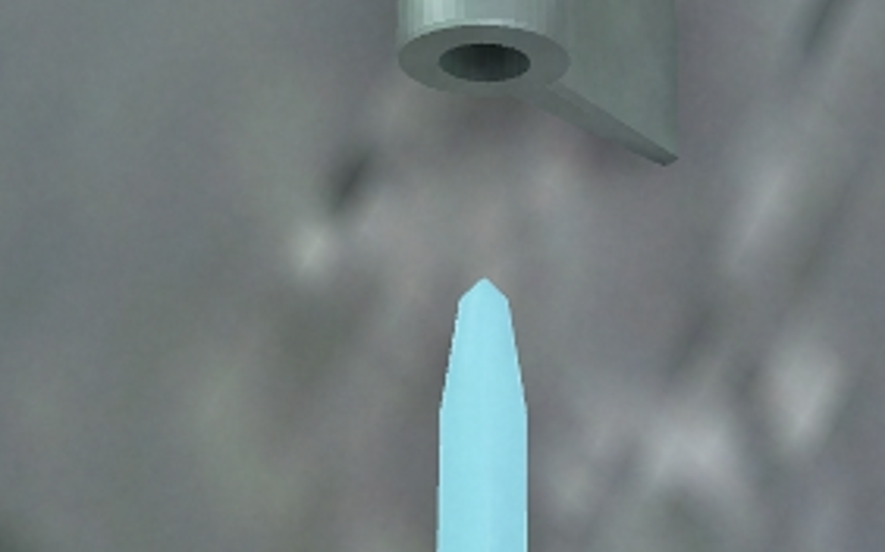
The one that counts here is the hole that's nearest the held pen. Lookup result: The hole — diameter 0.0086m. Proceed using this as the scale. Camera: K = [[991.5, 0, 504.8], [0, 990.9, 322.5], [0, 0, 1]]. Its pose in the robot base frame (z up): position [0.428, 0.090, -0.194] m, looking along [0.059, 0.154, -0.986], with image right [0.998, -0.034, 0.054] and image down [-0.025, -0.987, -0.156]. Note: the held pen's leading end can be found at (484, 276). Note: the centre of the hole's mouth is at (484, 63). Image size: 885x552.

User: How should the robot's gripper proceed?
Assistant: Tilt the held pen's back end 5 degrees nearer to the camera, pivoting on its leading end. Shift the held pen 3.6 mm nearer to the camera. Then guide it straight in.
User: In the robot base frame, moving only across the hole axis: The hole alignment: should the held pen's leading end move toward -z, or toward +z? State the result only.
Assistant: +z
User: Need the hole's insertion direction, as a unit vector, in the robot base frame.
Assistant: [0.04, 1.00, 0.00]
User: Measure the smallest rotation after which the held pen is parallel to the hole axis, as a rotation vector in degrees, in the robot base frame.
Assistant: [-5, 0, -1]
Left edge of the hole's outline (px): (437, 62)
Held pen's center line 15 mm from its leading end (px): (483, 435)
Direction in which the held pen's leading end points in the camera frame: [0.01, -1.00, 0.07]
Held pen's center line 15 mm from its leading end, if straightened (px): (481, 435)
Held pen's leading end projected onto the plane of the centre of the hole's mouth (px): (486, 78)
